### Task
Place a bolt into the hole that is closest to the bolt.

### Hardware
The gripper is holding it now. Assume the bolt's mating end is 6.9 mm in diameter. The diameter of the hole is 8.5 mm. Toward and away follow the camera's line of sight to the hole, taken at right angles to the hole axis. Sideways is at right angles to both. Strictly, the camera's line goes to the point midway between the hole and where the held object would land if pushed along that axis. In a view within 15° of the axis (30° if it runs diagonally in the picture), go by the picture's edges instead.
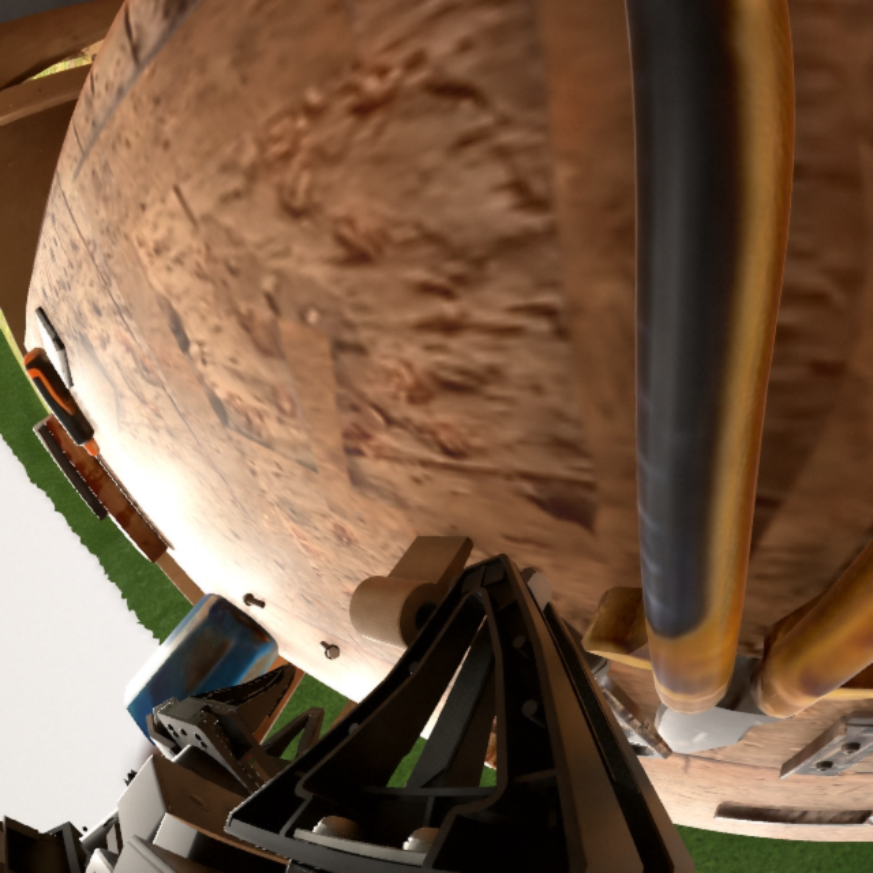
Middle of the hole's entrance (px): (428, 618)
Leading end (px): (455, 586)
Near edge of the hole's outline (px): (415, 617)
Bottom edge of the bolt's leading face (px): (453, 598)
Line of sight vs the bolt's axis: 52 degrees
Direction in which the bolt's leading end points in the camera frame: [-0.76, 0.11, 0.64]

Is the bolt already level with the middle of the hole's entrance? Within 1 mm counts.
Yes
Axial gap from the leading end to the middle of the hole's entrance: 0 mm
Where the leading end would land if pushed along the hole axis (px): (455, 586)
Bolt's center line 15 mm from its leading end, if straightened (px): (500, 590)
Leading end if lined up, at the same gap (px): (428, 618)

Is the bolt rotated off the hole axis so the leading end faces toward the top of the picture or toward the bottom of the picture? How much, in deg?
1 degree up

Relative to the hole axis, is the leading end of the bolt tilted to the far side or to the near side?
Near side

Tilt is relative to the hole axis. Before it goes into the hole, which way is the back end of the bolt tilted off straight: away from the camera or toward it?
The back end is tilted 5° away from the camera.

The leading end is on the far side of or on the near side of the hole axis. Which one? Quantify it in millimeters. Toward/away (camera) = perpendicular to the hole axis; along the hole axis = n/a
8 mm to the far side

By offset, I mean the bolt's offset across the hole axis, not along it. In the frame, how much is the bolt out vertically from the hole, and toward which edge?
10 mm, toward the top edge

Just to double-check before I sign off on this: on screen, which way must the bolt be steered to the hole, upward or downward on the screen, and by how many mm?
Downward, 10 mm
